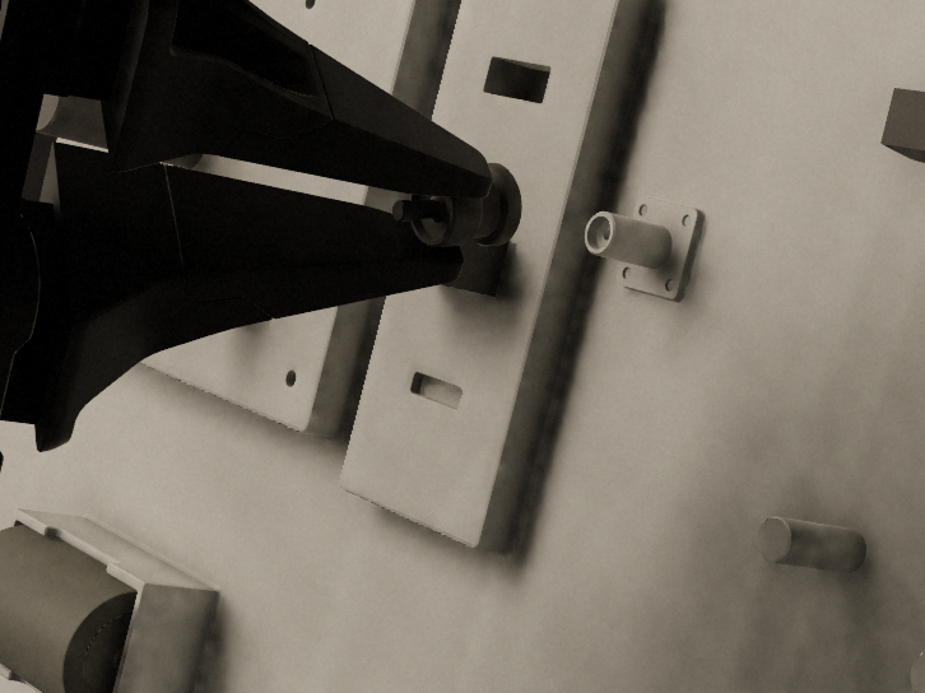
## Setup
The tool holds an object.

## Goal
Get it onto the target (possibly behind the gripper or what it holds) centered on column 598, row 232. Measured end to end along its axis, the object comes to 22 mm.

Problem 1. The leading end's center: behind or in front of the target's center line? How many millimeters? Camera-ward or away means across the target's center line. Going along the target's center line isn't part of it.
In front, 1 mm

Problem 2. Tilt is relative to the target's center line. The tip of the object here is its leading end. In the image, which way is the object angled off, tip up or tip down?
Tip up

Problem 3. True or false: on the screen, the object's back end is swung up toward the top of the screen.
False

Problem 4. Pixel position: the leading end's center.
(496, 204)

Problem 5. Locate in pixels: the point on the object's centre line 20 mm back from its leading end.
(407, 210)

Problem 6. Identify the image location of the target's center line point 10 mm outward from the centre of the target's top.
(558, 222)

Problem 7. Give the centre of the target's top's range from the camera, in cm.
43.9 cm

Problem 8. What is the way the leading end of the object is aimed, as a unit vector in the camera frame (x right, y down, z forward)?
[0.78, -0.09, 0.61]

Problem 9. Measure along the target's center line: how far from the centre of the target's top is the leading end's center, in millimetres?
26 mm

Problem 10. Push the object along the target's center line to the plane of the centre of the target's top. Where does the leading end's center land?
(601, 230)

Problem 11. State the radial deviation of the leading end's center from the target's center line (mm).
1 mm
